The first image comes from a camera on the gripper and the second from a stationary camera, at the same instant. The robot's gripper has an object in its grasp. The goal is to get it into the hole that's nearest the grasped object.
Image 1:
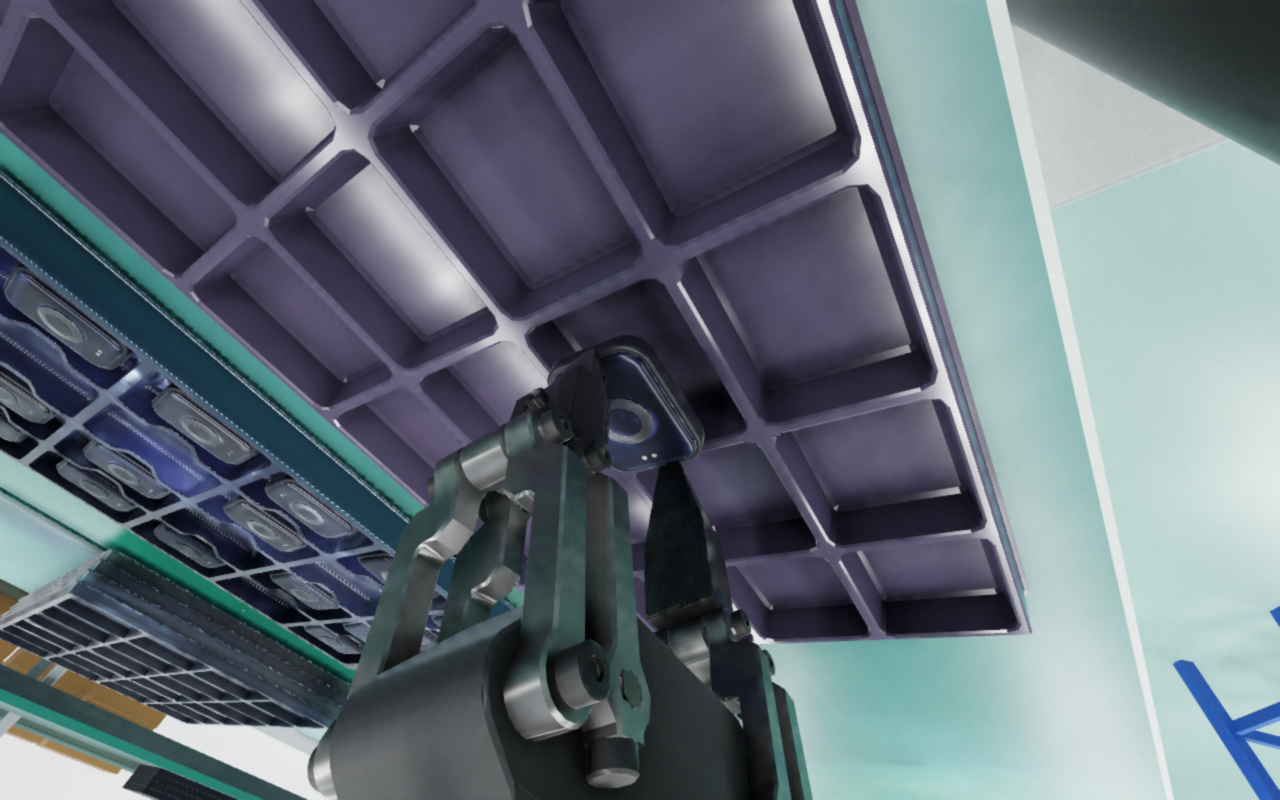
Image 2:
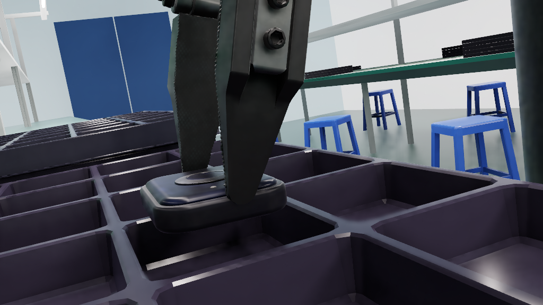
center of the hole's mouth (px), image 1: (637, 383)
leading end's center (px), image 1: (630, 401)
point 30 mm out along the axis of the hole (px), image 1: (614, 444)
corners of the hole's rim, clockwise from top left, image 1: (519, 333), (657, 272), (752, 431), (622, 463)
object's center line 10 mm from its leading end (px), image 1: (623, 421)
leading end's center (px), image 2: (210, 207)
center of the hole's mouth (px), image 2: (218, 226)
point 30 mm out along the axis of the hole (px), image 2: (202, 136)
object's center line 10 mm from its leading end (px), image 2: (206, 177)
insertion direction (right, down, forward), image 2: [0.16, 0.98, 0.15]
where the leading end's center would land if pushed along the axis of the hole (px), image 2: (214, 228)
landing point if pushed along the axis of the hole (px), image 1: (635, 388)
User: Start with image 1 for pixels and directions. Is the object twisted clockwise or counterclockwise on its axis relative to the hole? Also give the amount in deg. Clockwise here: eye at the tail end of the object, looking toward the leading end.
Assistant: clockwise, 1 degree
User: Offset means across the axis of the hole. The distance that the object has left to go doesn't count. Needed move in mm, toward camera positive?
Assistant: 3 mm
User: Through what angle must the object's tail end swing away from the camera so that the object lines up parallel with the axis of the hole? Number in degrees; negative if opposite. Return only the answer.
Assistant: 1
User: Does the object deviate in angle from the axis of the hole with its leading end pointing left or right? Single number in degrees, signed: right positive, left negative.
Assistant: -1
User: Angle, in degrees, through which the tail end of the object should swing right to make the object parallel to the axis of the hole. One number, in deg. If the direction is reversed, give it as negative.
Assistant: -1
